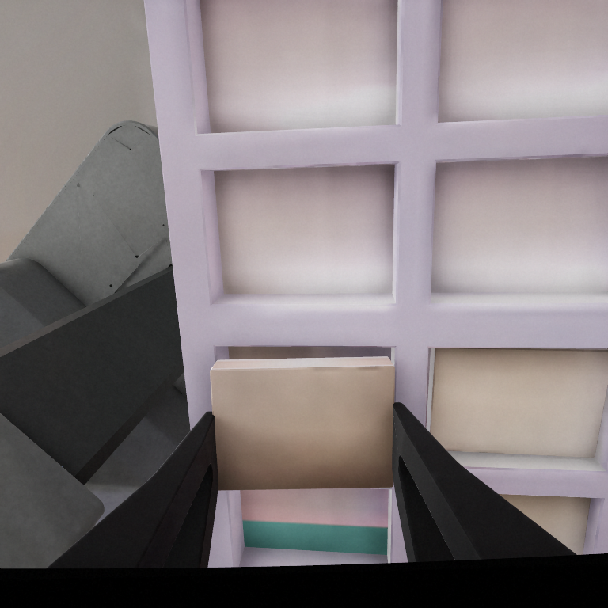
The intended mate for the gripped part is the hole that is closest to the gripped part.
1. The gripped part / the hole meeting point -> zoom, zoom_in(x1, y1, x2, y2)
zoom_in(90, 210, 450, 570)
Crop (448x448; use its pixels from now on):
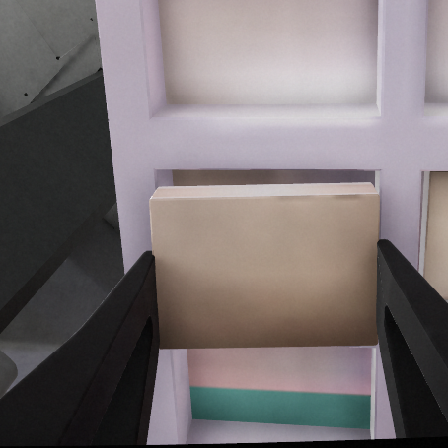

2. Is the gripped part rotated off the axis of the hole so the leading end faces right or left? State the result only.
Left

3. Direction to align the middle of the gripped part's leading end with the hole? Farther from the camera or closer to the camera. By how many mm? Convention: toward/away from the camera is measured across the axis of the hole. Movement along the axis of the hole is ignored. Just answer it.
Closer, 0.3 mm

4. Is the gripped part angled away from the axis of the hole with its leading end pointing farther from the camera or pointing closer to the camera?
Farther

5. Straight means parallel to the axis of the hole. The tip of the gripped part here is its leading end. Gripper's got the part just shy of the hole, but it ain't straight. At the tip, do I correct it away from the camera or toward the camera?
Toward

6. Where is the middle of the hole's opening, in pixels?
(268, 244)

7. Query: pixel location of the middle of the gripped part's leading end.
(266, 256)

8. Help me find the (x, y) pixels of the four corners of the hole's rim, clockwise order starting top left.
(154, 169), (381, 170), (377, 317), (167, 310)

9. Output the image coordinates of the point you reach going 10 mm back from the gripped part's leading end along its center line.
(265, 274)

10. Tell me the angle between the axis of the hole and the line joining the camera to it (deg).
29°

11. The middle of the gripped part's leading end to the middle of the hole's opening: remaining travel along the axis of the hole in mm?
5.5 mm

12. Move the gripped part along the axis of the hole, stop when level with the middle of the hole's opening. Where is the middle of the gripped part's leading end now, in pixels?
(268, 245)

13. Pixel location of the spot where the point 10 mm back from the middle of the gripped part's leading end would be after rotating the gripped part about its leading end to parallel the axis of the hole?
(261, 278)
